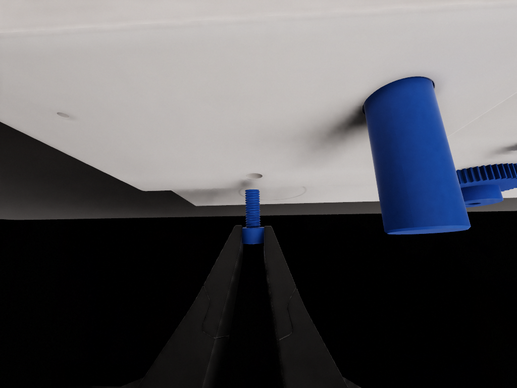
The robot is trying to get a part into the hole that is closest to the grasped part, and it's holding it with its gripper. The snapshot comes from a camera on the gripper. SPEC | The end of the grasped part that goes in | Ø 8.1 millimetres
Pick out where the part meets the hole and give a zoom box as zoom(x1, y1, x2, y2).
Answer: zoom(210, 150, 310, 250)
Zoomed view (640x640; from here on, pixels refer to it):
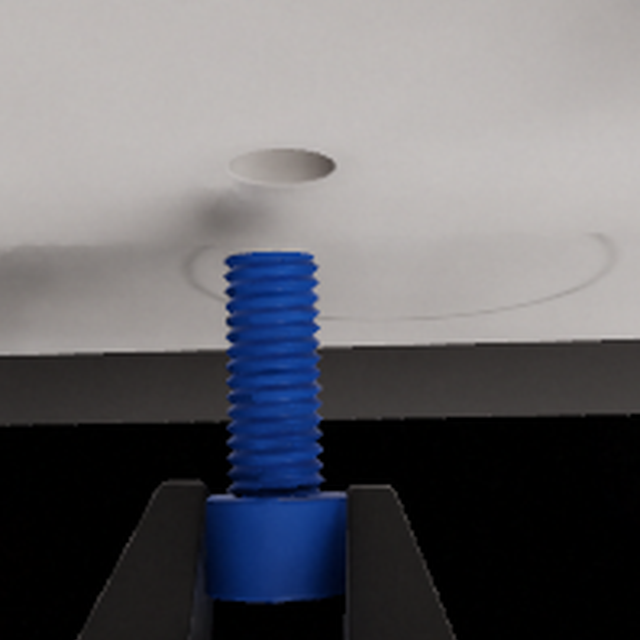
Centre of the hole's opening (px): [281, 168]
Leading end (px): [271, 257]
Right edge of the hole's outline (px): [334, 168]
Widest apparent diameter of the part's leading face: 96 px
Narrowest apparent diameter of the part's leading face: 11 px
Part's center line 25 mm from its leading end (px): [277, 552]
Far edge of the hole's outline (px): [281, 186]
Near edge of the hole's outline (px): [281, 150]
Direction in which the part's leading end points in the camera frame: [-0.02, -0.99, 0.10]
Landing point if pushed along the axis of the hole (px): [270, 180]
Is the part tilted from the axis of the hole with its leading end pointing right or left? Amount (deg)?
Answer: Left, 0.5°
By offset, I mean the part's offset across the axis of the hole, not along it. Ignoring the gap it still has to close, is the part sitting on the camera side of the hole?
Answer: No
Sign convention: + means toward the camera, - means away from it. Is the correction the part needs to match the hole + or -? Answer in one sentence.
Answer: The correction is +.
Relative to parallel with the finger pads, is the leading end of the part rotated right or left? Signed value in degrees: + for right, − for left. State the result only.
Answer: -1.9
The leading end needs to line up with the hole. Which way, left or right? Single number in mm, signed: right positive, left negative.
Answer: +1
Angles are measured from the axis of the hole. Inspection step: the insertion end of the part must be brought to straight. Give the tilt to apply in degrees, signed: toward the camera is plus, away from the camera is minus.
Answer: -9.4°
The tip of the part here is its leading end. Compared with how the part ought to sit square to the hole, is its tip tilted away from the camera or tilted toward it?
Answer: Toward it
